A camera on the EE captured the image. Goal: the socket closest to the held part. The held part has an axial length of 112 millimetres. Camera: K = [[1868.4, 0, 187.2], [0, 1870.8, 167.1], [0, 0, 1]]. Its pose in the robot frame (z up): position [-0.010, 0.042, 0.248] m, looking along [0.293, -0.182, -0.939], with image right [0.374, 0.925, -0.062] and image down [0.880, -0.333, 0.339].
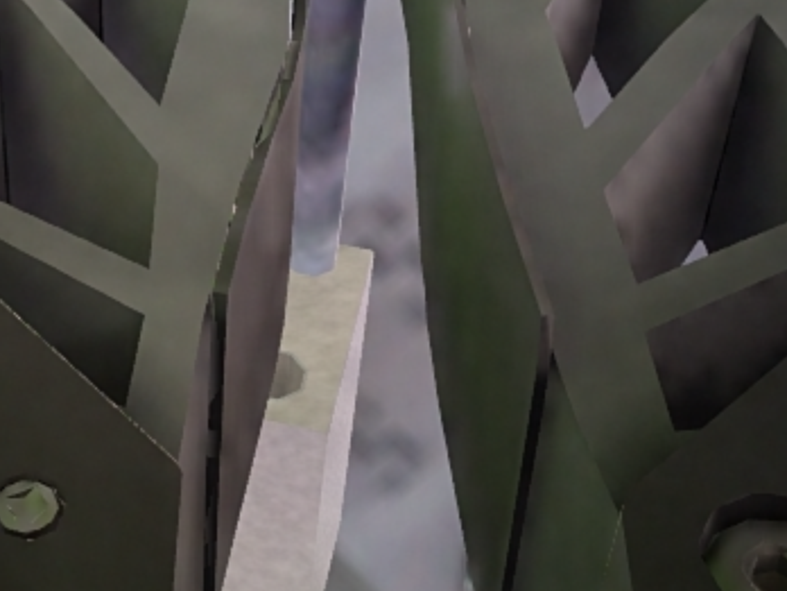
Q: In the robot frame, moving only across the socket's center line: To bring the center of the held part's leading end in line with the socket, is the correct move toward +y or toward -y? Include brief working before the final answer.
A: Move to the right ≈ -2.6 mm, along [0.43, 0.90, 0.03]
Move away from the viewer ≈ 2.7 mm, along [-0.31, 0.17, -0.94]
y: -2.6 × 0.9 + 2.7 × 0.17 = -1.9 mm
So: -y

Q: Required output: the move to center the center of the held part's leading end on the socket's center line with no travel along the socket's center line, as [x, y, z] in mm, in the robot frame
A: [-1.9, -1.8, -2.6]

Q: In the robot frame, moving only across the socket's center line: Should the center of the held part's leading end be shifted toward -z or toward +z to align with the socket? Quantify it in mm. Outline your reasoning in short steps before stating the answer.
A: Move to the right ≈ -2.6 mm, along [0.43, 0.90, 0.03]
Move away from the viewer ≈ 2.7 mm, along [-0.31, 0.17, -0.94]
z: -2.6 × 0.03 + 2.7 × -0.94 = -2.6 mm
So: 2.6 mm -z

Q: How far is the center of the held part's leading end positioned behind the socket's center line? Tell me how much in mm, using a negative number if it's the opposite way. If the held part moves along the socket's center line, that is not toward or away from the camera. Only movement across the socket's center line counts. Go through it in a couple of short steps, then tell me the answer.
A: Leading end at (310, 258), socket at (271, 374)
Gap along the axis ≈ 18.0 mm
Pushed straight in, it lands at (297, 397)
Its miss has a component of 20.9 px toward the viewer
Scale that way ≈ 7.82 px/mm
Offset = 20.9 / 7.82 = 2.7 mm
So: -2.7

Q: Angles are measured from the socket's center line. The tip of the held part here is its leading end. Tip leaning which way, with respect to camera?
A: Toward the camera.

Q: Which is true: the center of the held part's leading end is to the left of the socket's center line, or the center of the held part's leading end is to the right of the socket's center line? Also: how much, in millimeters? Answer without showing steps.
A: 2.6 mm right

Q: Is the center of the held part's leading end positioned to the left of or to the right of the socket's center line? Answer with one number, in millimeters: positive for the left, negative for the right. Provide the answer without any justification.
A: -2.6

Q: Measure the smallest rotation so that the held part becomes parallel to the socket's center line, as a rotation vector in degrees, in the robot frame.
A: [2, 3, 1]

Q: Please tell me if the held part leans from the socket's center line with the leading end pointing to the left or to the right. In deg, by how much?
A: 1 deg left

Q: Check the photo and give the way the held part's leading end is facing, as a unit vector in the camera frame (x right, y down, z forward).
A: [-0.04, 0.79, 0.61]
